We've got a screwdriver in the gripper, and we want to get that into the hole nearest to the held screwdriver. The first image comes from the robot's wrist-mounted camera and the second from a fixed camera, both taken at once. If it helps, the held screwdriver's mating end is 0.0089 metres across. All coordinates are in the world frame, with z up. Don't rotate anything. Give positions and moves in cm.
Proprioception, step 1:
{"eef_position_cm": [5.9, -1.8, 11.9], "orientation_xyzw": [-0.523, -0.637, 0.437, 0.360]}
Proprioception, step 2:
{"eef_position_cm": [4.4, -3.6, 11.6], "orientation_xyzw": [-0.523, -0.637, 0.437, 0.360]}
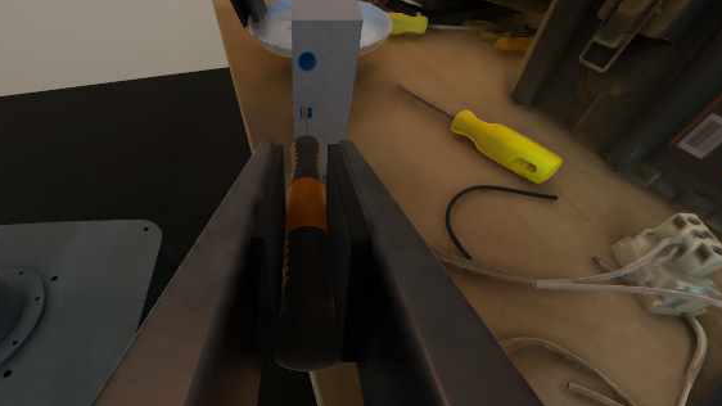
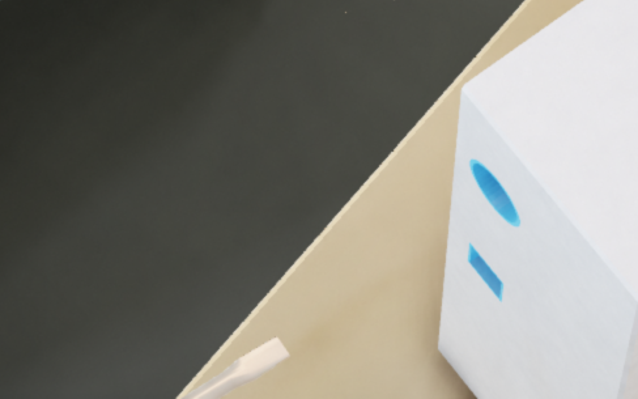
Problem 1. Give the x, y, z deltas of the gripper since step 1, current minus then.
[-1.5, -1.8, -0.3]
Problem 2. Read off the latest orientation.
[-0.523, -0.637, 0.437, 0.360]
